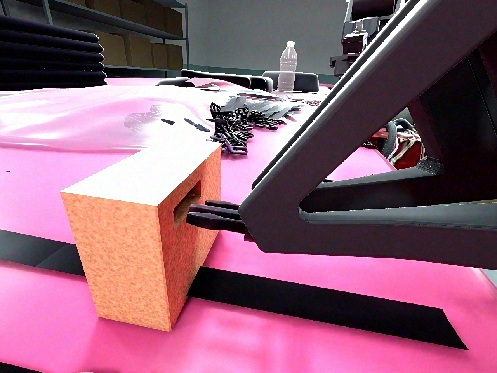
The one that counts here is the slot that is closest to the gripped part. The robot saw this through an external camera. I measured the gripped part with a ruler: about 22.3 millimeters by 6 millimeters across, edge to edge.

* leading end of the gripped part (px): (190,209)
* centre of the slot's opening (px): (189,202)
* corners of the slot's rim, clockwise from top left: (200,178), (201,196), (174,231), (173,209)
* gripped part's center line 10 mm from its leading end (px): (219,213)
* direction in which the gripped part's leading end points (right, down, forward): [-0.98, -0.15, 0.12]
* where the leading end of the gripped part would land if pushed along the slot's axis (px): (181,207)
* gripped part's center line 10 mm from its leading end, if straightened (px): (219,213)
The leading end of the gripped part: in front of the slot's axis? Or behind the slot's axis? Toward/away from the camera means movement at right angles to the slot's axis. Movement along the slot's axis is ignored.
in front
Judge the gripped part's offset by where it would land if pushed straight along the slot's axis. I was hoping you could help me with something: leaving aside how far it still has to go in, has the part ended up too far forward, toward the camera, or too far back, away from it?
forward
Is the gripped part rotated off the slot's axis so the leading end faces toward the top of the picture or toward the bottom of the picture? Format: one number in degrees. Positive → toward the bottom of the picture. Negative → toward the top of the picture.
-1
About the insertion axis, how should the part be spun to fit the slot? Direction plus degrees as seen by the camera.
CCW 15°
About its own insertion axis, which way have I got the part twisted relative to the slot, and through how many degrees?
Clockwise, through 15 degrees.
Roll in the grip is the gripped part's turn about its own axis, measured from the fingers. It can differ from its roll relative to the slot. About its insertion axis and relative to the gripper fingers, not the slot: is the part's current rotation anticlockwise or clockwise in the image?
clockwise
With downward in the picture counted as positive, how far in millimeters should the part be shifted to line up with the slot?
-2 mm
